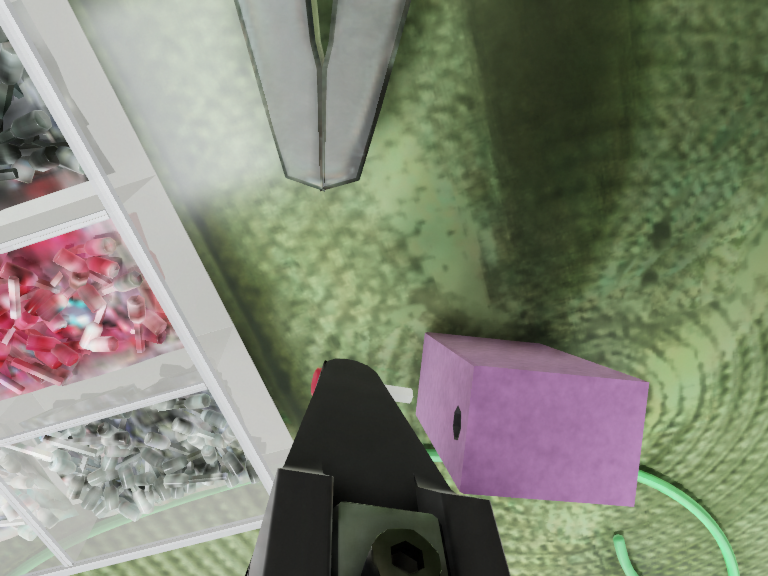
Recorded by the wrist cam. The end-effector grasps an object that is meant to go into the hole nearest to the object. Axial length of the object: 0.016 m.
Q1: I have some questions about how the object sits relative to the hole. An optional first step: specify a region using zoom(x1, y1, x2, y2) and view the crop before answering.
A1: zoom(280, 300, 540, 560)
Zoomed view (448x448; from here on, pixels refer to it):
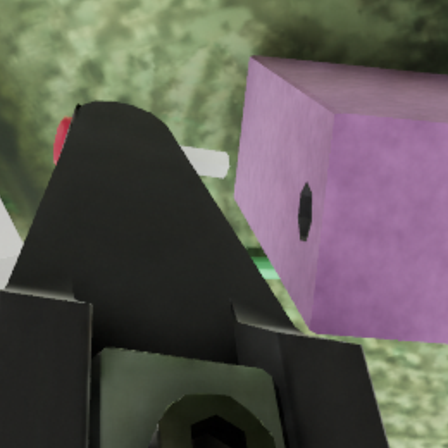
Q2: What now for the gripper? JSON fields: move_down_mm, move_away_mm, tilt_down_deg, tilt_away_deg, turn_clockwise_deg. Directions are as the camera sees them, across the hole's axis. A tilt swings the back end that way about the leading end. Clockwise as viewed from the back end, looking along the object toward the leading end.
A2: {"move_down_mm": 3.4, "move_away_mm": 2.3, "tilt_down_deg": 3, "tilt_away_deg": 12, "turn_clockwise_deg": 0}
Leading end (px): (225, 166)
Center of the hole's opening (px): (305, 212)
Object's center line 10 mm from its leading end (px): (119, 151)
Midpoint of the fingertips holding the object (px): (94, 119)
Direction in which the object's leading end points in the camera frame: [0.94, 0.19, 0.28]
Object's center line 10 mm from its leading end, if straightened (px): (115, 156)
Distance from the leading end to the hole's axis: 4.2 mm
